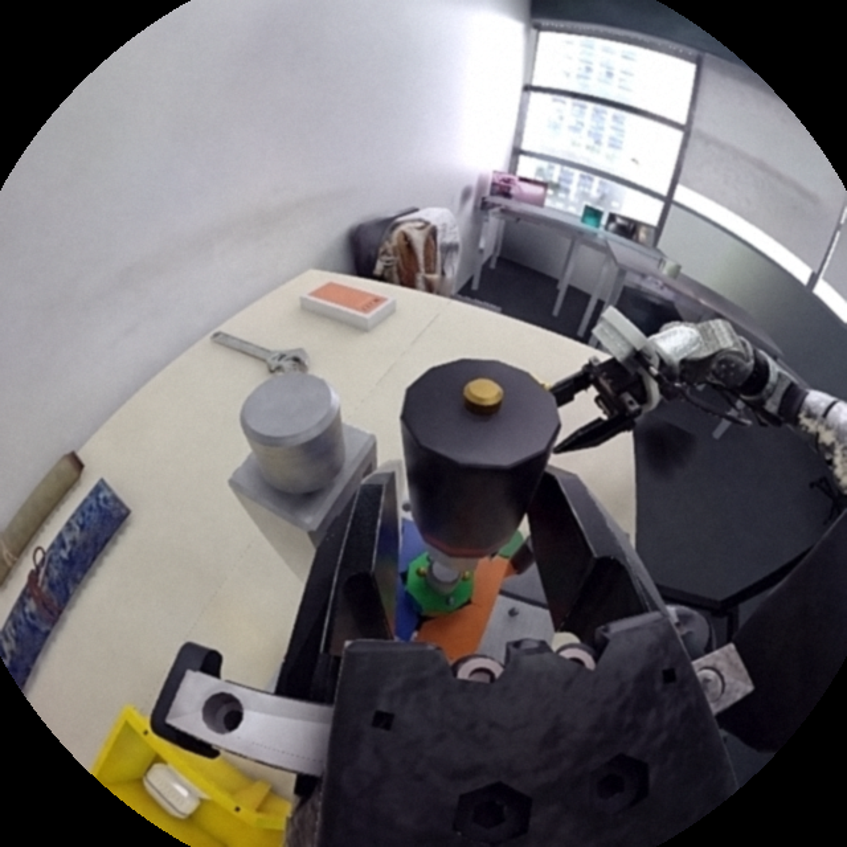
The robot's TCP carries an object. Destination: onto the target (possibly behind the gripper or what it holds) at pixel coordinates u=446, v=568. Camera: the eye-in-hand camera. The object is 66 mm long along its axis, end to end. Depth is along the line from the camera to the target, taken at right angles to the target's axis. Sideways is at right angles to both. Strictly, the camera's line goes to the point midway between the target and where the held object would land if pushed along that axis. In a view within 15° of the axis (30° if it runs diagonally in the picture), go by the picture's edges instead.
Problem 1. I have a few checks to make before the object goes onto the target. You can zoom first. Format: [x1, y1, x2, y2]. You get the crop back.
[380, 440, 560, 620]
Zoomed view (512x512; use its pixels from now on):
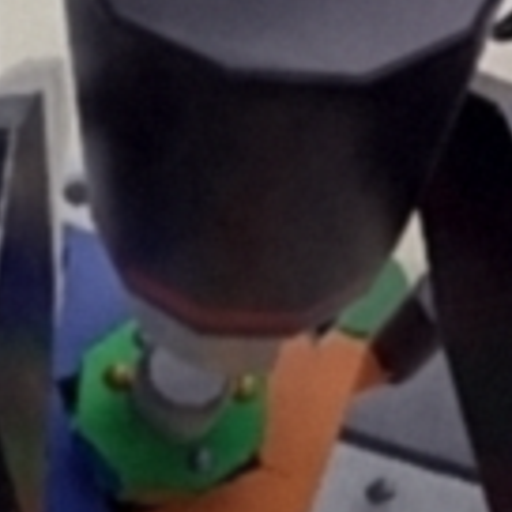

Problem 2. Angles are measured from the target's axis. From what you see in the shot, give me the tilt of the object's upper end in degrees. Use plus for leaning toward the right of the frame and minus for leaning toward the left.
-7°

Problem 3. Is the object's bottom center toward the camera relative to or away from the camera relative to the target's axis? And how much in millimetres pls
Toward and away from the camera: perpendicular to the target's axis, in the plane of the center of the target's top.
7.0 mm away

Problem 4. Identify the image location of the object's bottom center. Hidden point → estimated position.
(238, 264)

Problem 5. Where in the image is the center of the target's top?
(188, 368)

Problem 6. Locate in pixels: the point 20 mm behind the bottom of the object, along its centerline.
(251, 185)

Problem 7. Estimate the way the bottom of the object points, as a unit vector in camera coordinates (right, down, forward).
[0.03, 0.70, 0.72]

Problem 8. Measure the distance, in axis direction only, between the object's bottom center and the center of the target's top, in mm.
23.4

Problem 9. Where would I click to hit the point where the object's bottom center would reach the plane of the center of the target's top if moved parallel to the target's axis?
(207, 328)
